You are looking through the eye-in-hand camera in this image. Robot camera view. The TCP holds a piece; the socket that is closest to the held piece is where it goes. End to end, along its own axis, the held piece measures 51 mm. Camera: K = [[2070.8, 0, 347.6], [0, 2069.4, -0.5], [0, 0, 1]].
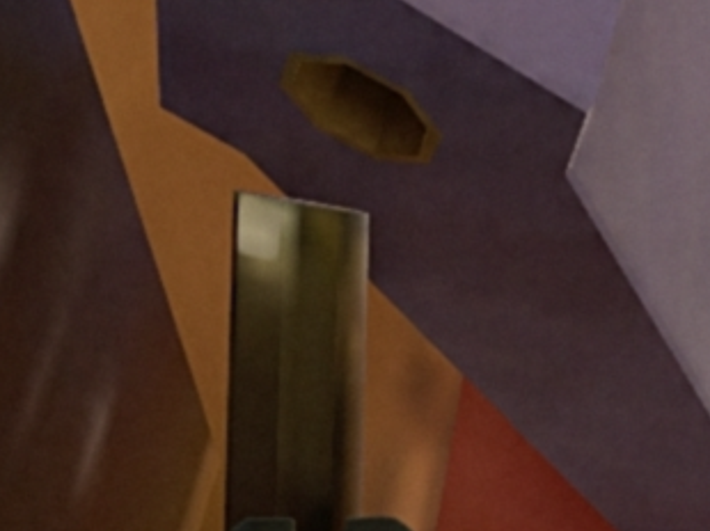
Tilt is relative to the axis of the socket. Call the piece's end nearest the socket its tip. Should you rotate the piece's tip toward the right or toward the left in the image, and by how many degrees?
Toward the right, 17.0°
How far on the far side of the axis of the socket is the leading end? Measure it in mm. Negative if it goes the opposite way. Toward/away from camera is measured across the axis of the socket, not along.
-0.1
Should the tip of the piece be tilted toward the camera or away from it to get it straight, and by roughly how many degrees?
Away from the camera, 23.5°
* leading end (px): (301, 191)
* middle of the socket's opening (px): (360, 109)
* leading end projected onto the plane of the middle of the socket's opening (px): (332, 99)
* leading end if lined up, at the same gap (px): (330, 201)
